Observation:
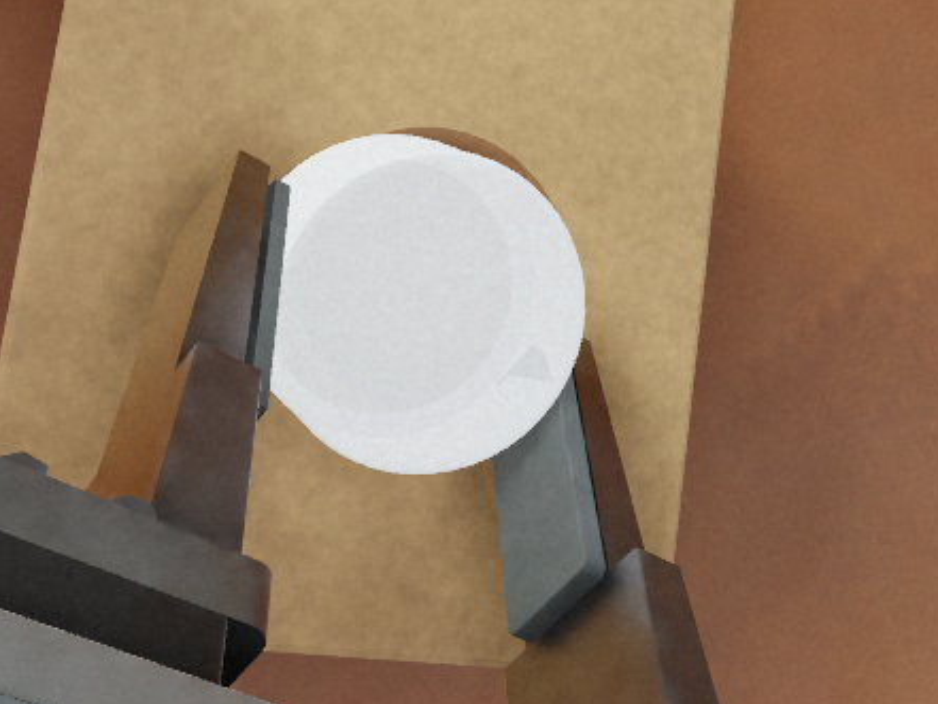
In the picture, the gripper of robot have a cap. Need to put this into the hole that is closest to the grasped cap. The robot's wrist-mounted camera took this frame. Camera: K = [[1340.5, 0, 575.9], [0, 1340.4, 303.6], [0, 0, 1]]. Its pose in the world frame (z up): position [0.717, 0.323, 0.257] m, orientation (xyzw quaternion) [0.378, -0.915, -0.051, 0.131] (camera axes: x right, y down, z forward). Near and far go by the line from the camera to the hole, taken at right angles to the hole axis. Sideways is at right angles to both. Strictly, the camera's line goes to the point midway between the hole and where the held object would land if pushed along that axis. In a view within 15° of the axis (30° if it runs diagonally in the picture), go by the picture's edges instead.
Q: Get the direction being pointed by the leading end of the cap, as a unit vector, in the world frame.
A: [0.14, 0.15, -0.98]
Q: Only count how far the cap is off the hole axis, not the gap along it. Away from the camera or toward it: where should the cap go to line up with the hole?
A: Away from it
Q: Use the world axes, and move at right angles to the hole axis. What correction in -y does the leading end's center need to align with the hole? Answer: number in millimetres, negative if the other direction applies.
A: 9
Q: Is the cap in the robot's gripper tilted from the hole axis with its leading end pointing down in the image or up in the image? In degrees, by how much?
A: up, 15°
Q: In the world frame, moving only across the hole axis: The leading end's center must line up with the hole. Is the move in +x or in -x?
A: -x
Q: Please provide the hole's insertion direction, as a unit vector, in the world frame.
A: [-0.06, 0.33, -0.94]
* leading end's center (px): [390, 288]
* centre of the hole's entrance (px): [437, 269]
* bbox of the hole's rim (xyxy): [291, 127, 571, 415]
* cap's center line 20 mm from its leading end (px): [437, 317]
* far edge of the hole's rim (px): [561, 221]
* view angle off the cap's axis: 19°
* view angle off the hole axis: 18°
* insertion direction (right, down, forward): [-0.38, 0.09, 0.92]
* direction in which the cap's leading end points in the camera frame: [-0.40, -0.18, 0.90]
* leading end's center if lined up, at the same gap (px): [459, 261]
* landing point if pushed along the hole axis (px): [371, 296]
